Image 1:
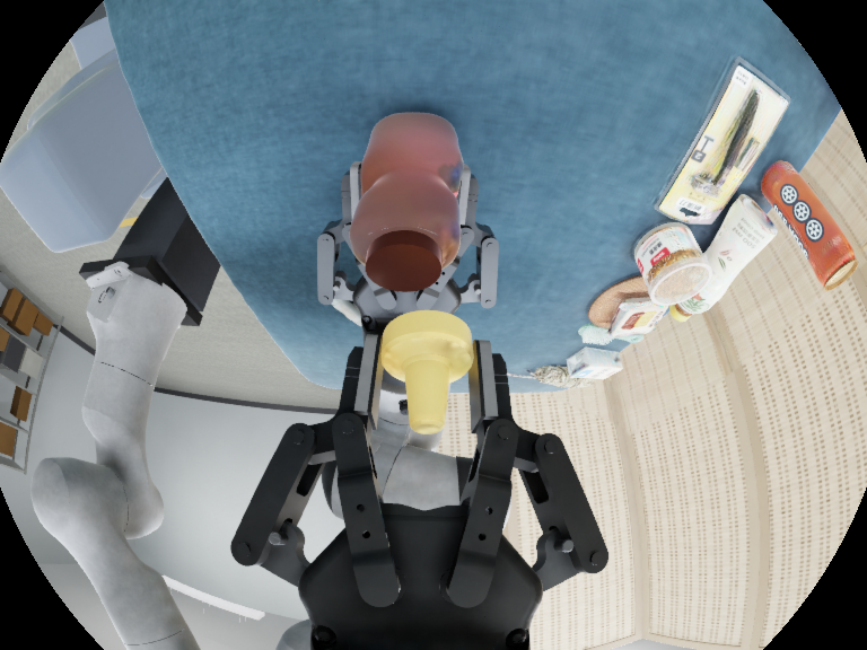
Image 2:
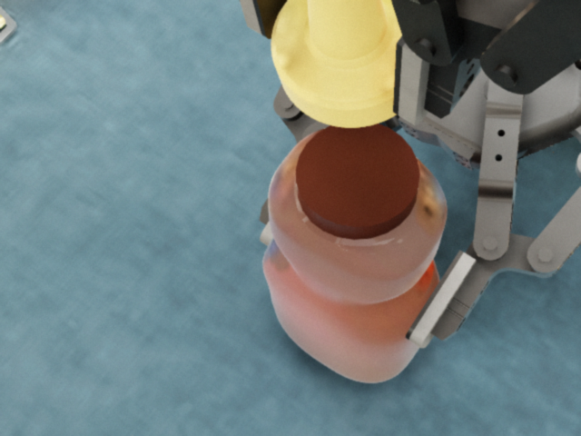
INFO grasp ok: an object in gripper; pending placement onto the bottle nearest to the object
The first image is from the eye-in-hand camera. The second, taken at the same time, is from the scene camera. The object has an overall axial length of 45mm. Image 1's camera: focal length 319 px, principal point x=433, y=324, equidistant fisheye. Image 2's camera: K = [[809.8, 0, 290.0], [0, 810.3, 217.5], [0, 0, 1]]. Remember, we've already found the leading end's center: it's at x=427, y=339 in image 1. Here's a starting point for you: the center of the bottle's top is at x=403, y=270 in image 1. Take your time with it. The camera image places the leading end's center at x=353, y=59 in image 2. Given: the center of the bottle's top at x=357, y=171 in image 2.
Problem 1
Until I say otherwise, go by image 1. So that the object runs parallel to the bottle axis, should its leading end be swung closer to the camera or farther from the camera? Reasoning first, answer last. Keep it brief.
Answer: If it were straight, the object would be seen about 64° from end-on
It's seen about 54° from end-on
Its back end leans 64 - 54 = 10° closer to the camera, so its leading end points farther from the camera
So: Closer
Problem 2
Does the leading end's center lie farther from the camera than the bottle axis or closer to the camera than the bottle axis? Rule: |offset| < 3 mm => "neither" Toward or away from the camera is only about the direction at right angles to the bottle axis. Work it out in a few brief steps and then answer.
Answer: Image 1: leading end at x=427, y=339, bottle at x=403, y=270
Image 2: leading end at x=353, y=59, bottle at x=357, y=171
Let g be the gap along the axis, d the offset away from image 1's camera, and s the offset to the right in image 1
s ≈ 12.2 mm
In image 1 it looks 31.1 mm out along the axis: 0.78 g + 0.62 d - 0.03 s = 31.1
In image 2 it looks -2.8 mm across the axis (right is positive): 0.52 d - 0.85 s = -2.8
Solving: g = 28.8 mm, d = 14.6 mm
So: Farther
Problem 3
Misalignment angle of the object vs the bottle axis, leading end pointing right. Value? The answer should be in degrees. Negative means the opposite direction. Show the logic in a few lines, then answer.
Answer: Leading end at x=427, y=339
30 mm back along its center line: x=426, y=396
If it were straight, that would be at x=427, y=401
The difference has a component of 1.3 px left
At about 2.36 px/mm, that's 1.3 / 2.36 = 0.6 mm
Its back end leans asin(0.6 / 30) = 1° that way, so its leading end points right
So: 1
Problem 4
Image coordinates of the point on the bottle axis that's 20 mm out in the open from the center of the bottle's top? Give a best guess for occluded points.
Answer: x=401, y=306
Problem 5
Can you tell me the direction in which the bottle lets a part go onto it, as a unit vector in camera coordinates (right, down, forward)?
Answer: [-0.01, -0.88, 0.48]
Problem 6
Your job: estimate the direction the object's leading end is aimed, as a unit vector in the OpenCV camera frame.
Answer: [0.00, -0.78, 0.63]
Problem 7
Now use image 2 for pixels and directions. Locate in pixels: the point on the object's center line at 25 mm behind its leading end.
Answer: x=348, y=9
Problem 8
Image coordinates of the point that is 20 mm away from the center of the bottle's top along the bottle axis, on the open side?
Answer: x=359, y=134
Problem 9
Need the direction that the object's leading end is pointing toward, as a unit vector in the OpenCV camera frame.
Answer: [0.13, 0.31, 0.94]
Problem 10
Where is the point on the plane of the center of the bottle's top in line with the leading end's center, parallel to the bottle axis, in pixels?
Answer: x=351, y=117
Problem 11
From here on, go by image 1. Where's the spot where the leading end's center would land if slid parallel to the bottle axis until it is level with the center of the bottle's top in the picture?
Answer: x=427, y=288
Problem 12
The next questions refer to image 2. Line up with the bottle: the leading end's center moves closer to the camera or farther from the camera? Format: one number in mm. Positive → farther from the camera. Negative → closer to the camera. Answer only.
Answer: -18.9
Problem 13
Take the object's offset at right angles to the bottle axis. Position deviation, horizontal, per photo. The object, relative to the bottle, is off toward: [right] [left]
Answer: Left
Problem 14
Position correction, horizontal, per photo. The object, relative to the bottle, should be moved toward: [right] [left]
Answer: Right
